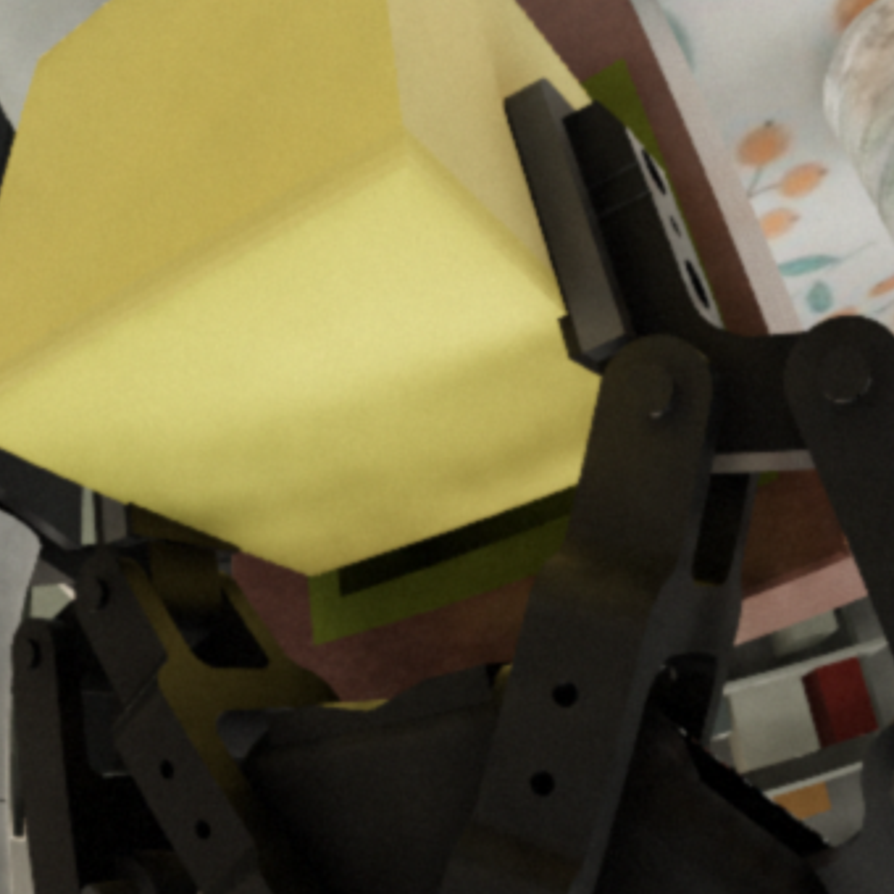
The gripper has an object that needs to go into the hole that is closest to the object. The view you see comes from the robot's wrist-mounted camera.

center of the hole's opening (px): [473, 348]
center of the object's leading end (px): [458, 334]
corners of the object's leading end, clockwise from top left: [299, 262], [594, 104], [696, 436], [312, 577]
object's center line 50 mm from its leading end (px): [261, 182]
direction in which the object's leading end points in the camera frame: [0.53, 0.51, 0.68]
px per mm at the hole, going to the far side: 4.1
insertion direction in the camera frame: [0.56, 0.45, 0.70]
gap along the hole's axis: 11 mm
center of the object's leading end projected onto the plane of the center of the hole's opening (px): [492, 354]
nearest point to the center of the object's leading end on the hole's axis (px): [439, 328]
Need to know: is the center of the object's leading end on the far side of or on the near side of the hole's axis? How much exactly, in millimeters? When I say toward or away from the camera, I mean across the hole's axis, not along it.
near side, 5 mm
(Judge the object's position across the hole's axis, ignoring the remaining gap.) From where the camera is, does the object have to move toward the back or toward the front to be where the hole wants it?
back
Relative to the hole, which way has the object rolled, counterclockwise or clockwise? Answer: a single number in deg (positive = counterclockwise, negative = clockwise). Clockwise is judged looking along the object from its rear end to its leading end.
0
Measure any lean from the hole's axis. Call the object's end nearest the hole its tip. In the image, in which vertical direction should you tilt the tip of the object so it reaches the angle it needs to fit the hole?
Up
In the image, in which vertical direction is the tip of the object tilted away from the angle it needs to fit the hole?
Down
